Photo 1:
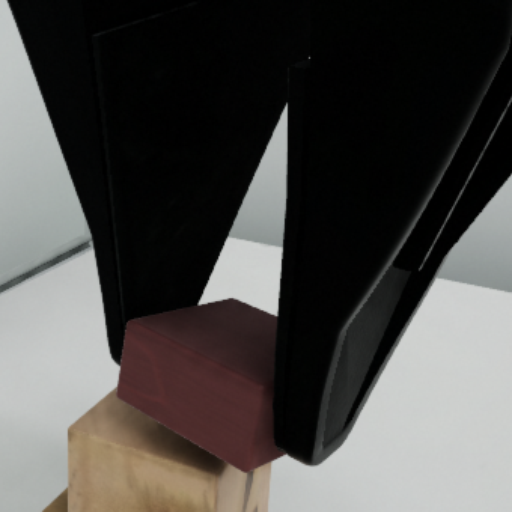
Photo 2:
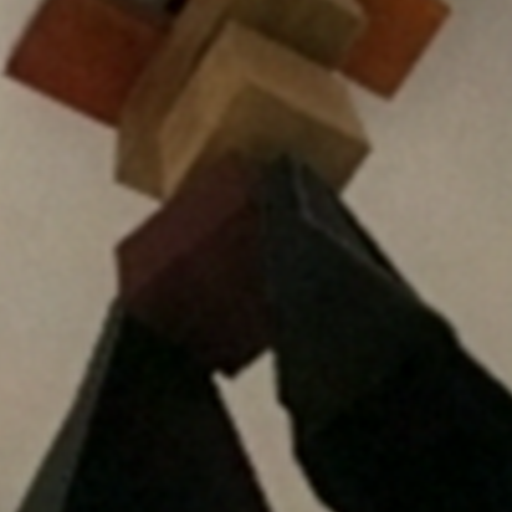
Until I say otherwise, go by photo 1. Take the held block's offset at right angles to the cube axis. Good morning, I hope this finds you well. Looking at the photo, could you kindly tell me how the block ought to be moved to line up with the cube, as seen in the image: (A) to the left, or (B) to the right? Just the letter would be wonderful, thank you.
A

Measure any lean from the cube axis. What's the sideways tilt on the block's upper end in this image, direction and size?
Right, 7°

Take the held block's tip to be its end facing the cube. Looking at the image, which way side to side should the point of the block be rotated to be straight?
Right

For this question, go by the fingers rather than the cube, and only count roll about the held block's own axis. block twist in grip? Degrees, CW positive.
+2°

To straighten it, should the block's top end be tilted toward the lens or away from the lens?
Toward the lens, 5 degrees.

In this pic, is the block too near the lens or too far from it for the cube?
Too near

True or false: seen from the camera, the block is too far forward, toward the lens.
True

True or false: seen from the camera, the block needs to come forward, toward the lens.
False

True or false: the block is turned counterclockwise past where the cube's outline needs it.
False
